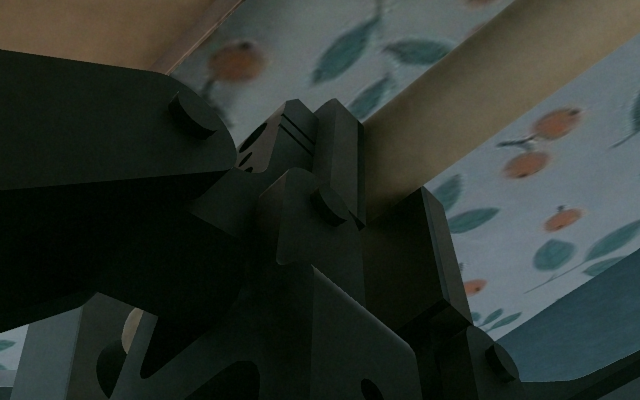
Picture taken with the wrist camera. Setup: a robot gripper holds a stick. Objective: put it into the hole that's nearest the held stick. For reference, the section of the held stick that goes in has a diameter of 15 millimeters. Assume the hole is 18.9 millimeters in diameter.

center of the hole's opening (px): (131, 374)
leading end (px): (140, 343)
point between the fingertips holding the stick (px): (346, 201)
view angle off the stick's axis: 42.4°
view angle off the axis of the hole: 40.5°
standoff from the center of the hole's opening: 13 mm
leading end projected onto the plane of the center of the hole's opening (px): (111, 366)
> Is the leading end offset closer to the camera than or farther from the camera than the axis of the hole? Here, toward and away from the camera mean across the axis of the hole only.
closer
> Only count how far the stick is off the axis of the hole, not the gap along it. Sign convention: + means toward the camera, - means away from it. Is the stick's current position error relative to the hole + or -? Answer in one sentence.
The error is +.
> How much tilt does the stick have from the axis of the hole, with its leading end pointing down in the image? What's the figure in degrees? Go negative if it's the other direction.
-0.7
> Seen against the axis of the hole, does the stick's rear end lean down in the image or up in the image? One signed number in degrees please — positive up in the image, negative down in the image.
-0.7
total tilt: 0.7°
